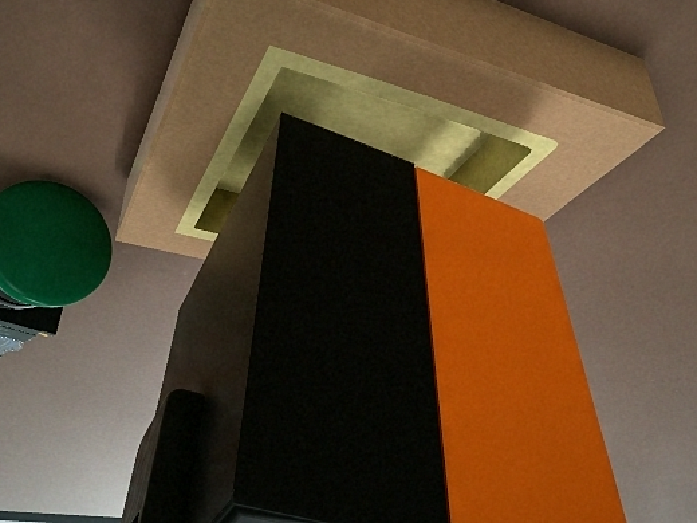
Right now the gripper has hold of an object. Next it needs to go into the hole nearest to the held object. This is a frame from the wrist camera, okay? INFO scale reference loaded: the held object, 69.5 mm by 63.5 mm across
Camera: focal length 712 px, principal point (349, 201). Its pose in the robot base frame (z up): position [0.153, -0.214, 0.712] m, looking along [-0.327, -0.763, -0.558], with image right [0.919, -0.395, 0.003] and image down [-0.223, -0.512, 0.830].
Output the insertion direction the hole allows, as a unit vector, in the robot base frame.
[0.00, 0.00, -1.00]
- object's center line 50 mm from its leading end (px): (347, 459)
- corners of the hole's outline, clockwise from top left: (282, 65), (536, 147), (396, 274), (193, 228)

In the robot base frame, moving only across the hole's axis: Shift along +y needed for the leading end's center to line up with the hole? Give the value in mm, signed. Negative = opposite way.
-3.4
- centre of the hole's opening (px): (350, 191)

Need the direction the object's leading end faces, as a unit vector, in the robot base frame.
[-0.08, -0.21, -0.97]

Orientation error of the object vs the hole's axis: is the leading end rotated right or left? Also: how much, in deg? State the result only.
0°

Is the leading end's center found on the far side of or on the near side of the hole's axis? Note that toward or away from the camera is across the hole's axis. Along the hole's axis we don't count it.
near side

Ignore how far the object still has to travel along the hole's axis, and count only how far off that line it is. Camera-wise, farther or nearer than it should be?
Nearer
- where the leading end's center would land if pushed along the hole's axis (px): (349, 183)
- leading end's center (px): (349, 262)

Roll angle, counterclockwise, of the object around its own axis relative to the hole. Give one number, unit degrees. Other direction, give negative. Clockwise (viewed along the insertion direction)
-1

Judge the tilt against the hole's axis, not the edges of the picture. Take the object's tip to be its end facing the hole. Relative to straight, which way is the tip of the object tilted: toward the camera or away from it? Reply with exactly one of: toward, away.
away
